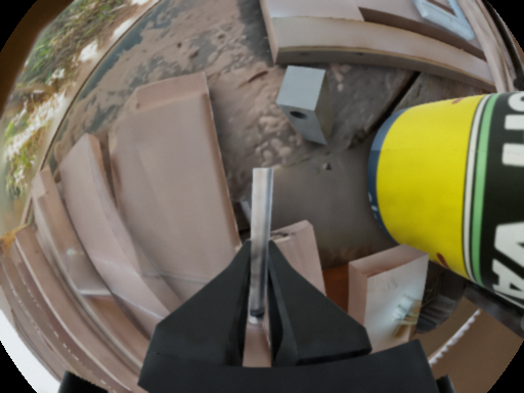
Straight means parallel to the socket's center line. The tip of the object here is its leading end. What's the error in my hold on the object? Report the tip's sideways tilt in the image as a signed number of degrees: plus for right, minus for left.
-15°
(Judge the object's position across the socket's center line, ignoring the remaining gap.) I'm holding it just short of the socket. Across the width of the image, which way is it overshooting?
To the left.
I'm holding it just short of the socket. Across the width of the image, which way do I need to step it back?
To the right.
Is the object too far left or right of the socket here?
left
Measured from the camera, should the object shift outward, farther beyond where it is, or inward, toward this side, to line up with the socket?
Outward
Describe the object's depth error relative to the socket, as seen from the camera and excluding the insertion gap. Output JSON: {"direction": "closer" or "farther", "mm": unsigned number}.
{"direction": "closer", "mm": 12}
